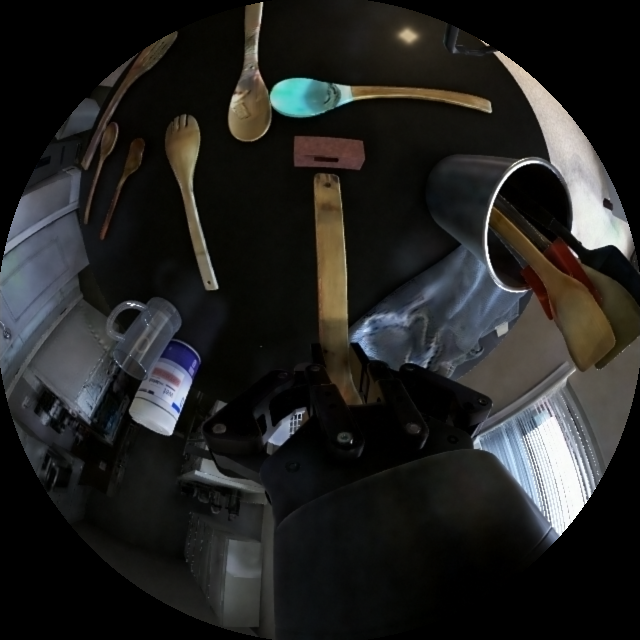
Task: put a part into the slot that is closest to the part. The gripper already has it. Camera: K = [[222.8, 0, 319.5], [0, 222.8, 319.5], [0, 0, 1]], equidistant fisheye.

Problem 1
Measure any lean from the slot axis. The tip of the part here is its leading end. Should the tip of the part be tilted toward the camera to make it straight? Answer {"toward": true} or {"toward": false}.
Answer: {"toward": true}

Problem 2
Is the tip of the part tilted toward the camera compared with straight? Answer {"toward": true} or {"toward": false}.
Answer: {"toward": false}

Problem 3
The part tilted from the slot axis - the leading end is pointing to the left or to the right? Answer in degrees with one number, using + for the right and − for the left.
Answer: -1.1

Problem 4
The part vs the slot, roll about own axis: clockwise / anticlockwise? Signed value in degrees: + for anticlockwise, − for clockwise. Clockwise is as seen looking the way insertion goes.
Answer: -3.3

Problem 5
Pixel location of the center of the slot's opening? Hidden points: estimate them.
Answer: (326, 159)

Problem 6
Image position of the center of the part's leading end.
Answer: (326, 175)

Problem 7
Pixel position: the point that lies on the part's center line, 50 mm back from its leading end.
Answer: (328, 212)

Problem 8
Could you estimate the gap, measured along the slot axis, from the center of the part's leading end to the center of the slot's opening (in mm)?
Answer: 20.5 mm

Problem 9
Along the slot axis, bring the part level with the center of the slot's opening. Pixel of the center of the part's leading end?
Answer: (325, 159)

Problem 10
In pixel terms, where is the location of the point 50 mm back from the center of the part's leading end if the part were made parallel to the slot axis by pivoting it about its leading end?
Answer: (327, 218)
